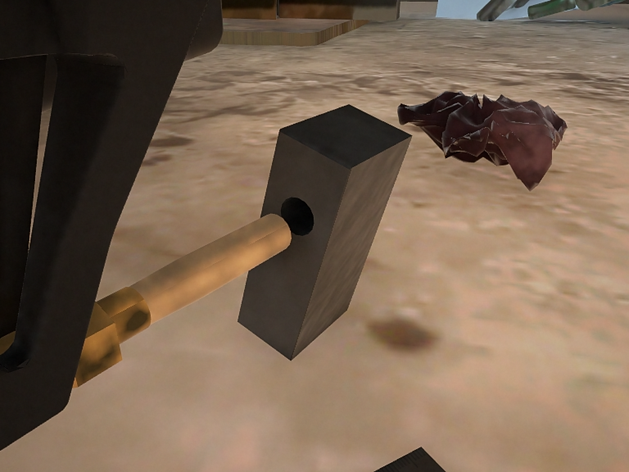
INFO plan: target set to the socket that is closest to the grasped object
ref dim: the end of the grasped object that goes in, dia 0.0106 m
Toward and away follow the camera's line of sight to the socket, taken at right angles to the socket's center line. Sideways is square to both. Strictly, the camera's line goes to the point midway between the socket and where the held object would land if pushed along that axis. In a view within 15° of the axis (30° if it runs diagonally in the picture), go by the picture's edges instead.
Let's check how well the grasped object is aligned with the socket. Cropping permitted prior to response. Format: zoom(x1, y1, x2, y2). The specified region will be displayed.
zoom(90, 110, 310, 330)
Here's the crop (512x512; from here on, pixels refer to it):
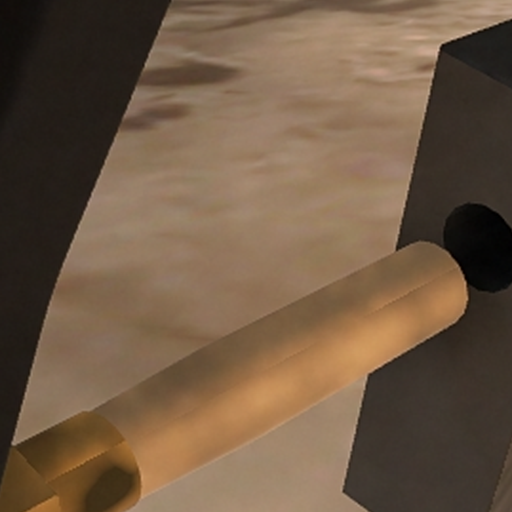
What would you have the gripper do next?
Shift the grasped object 1 mm toward the top of the picture and 1 mm to the near side. Then push it straight in.
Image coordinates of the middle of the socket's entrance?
[481, 248]
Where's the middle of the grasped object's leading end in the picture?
[431, 283]
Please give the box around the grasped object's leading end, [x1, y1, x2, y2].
[398, 240, 467, 325]
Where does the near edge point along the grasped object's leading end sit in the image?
[460, 267]
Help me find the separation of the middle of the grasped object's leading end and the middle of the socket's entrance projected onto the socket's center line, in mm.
9 mm
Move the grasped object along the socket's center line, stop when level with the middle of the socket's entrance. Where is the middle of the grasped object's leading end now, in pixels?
[476, 257]
